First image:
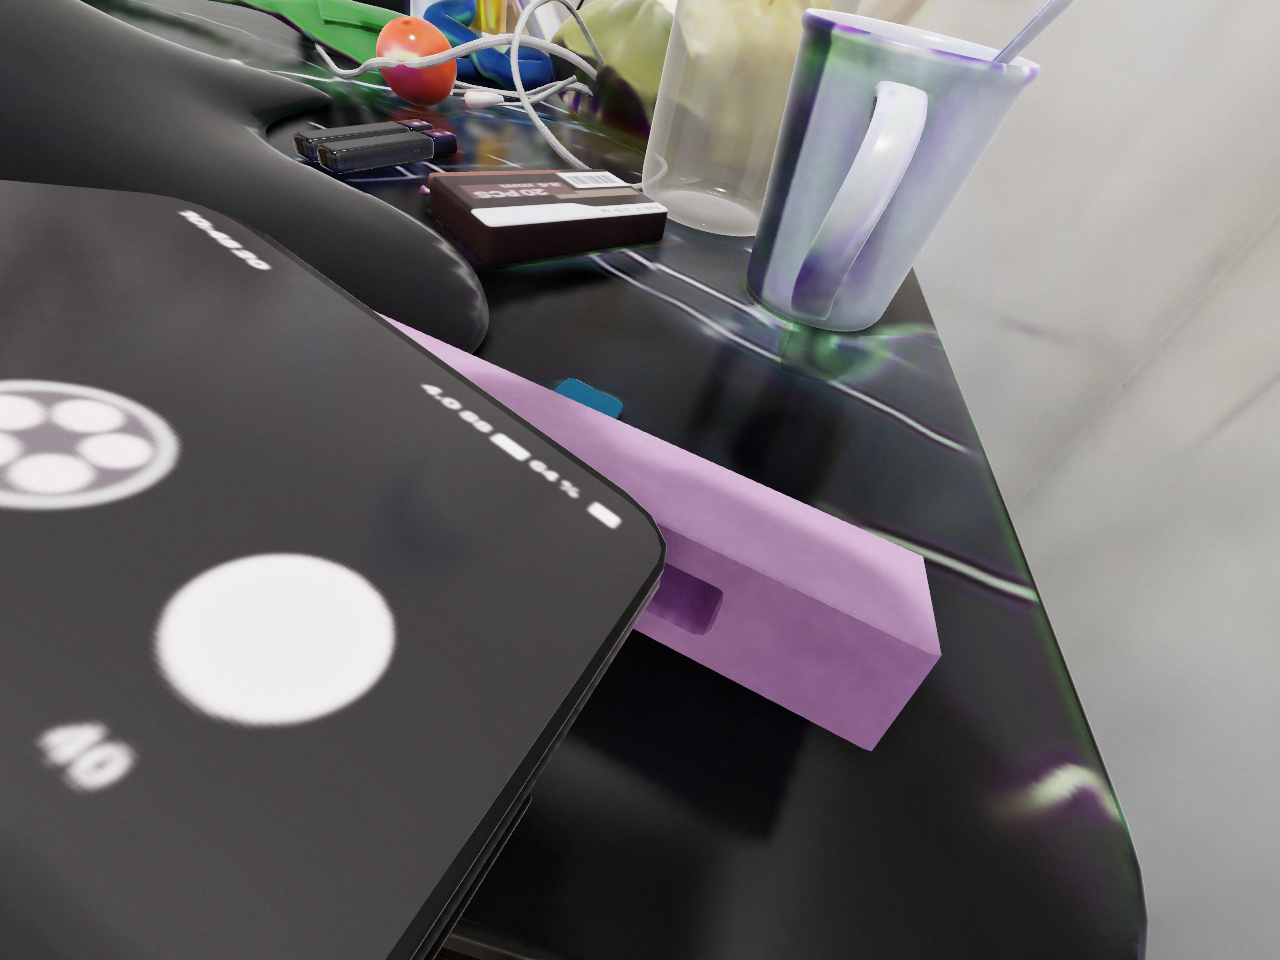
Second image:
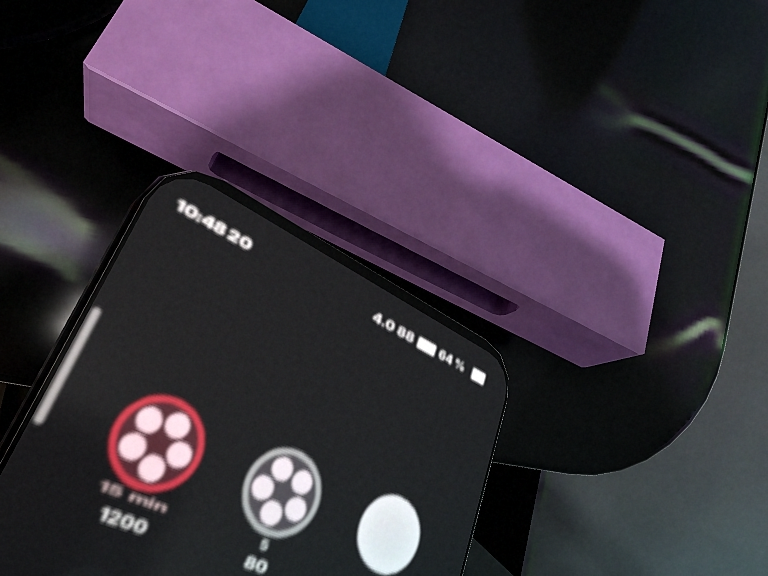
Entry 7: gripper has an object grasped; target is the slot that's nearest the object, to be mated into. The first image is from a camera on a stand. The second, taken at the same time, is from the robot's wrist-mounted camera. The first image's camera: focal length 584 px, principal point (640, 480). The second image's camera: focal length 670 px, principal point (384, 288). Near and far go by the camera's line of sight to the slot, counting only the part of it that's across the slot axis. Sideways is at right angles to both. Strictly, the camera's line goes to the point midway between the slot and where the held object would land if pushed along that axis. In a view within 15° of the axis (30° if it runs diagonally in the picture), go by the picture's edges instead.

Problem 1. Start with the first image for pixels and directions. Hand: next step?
Twist the object 11.7° counterclockwise, as seen from its tail end. Move the object 21.4 mm down in the image and 14.1 mm away from the camera. Then slide it straight in.
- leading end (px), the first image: (436, 385)
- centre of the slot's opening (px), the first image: (514, 516)
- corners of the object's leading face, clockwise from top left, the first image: (248, 215), (663, 512), (630, 560), (238, 274)
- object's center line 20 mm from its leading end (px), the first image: (297, 425)
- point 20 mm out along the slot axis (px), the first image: (436, 572)
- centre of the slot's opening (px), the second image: (370, 241)
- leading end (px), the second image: (358, 268)
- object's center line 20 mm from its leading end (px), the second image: (318, 376)
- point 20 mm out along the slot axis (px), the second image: (338, 324)
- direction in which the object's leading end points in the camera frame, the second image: [0.31, -0.87, 0.38]
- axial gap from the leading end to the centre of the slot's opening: 18.0 mm
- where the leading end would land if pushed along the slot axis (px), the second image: (391, 183)
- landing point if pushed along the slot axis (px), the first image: (513, 363)
